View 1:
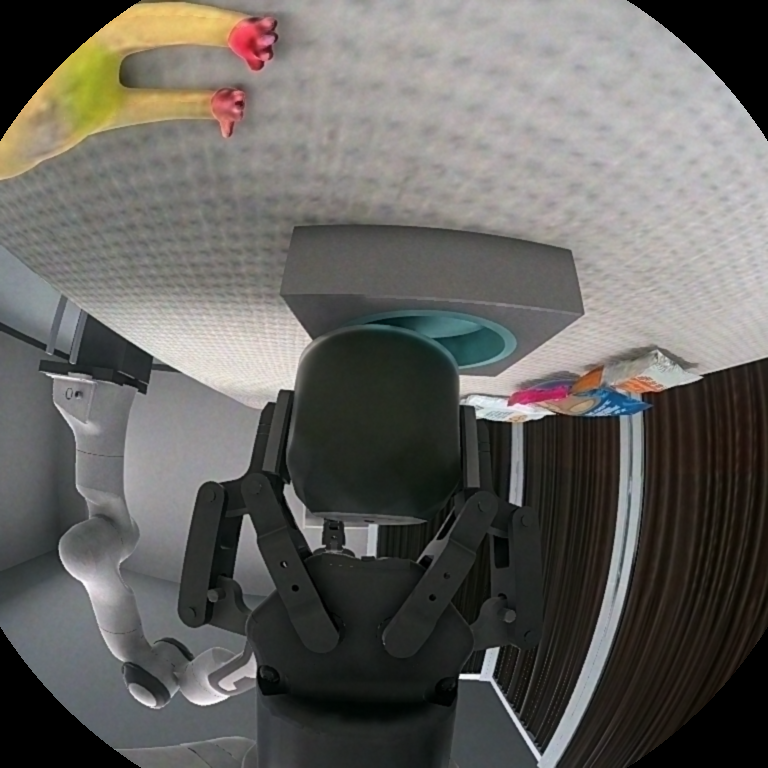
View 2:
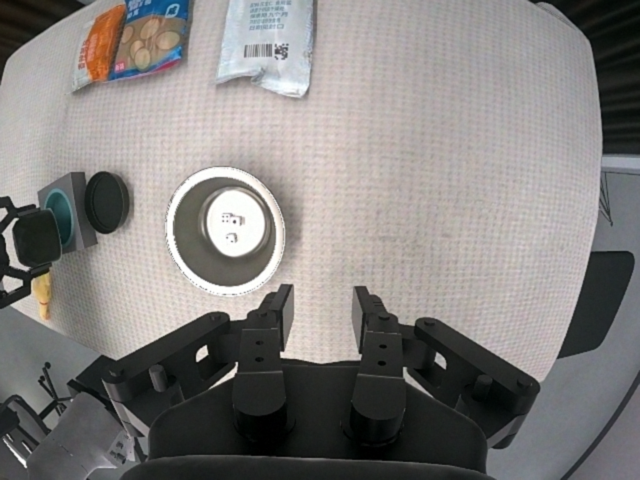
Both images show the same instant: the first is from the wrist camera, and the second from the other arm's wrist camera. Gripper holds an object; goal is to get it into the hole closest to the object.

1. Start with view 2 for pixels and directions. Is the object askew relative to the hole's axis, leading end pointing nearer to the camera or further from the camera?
Nearer
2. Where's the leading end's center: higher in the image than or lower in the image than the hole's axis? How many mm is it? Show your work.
Leading end at [53, 234], hole at [57, 218]
Gap along the axis ≈ 14.7 mm
Pushed straight in, it lands at [61, 232]
Its miss has a component of 14.2 px toward the bottom of the picture
Scale that way ≈ 0.68 px/mm
Offset = 14.2 / 0.68 = 20.9 mm
Final answer: 20.9 mm lower
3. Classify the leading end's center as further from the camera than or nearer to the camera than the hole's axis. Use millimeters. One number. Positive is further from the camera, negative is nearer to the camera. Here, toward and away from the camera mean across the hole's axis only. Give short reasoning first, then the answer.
View 2: leading end at [53, 234], hole at [57, 218]
View 1: leading end at [377, 377], hole at [423, 348]
Let g be the gap along the axis, d the offset away from view 2's camera, and s the offset downward in view 2
s ≈ 20.8 mm
In view 2 it looks 9.8 mm out along the axis: 0.83 g + 0.56 d - 0.01 s = 9.8
In view 1 it looks 14.1 mm out along the axis: 0.95 g - 0.3 d - 0.05 s = 14.1
Solving: g = 14.7 mm, d = -3.9 mm
Final answer: -3.9
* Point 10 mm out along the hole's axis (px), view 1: [422, 368]
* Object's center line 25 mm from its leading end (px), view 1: [375, 426]
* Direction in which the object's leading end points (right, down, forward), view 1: [0.04, -0.86, 0.50]
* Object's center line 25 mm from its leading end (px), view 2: [39, 238]
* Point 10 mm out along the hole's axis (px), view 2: [52, 219]
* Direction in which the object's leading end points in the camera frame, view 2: [0.35, -0.24, 0.90]
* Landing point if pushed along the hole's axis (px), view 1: [379, 347]
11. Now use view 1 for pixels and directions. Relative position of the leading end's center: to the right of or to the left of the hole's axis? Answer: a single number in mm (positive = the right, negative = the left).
-21.1
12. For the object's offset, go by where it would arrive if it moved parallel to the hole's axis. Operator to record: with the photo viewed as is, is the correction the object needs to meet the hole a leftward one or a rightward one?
Rightward
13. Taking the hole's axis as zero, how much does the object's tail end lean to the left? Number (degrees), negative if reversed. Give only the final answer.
-1
